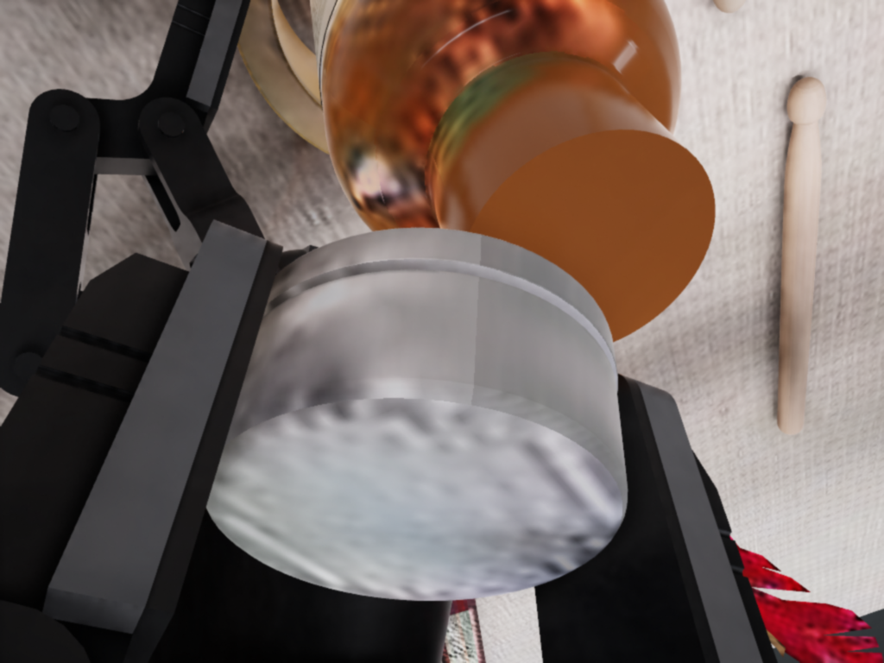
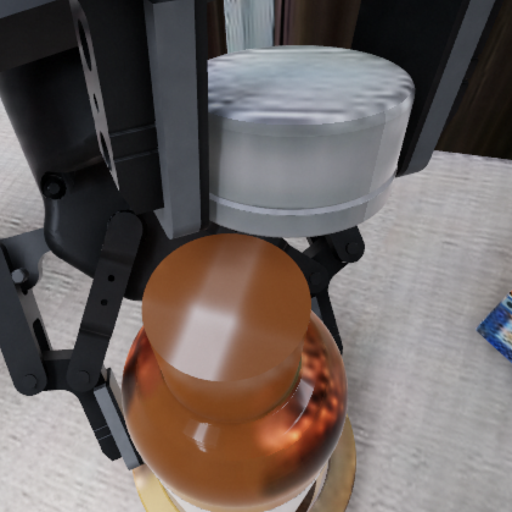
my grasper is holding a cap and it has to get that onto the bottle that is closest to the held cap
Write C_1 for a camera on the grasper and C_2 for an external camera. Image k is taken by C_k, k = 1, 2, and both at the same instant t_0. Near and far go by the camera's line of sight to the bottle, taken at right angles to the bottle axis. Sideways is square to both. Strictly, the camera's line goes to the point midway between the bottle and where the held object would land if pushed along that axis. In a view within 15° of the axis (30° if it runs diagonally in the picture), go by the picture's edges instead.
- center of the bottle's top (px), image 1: [589, 256]
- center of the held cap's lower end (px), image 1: [427, 368]
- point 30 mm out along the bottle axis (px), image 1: [706, 431]
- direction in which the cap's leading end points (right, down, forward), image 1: [0.03, -0.74, 0.67]
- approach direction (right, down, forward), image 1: [-0.21, -0.64, 0.74]
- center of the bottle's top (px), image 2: [224, 299]
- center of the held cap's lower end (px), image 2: [281, 177]
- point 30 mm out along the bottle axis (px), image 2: [209, 195]
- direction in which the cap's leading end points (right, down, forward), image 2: [0.06, 0.74, 0.67]
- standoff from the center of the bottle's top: 12 mm
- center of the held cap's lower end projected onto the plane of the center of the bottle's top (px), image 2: [278, 218]
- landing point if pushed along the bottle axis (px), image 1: [408, 301]
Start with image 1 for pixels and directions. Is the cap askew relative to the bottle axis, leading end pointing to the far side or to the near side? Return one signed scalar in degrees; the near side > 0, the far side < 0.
1
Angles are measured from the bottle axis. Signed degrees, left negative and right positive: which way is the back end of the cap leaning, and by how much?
-15°
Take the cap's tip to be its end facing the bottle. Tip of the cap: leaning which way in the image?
Right
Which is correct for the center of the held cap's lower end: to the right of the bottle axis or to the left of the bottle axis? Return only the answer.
left
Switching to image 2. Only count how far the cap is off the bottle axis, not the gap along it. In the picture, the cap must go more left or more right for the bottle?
More left
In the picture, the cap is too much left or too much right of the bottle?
Too much right
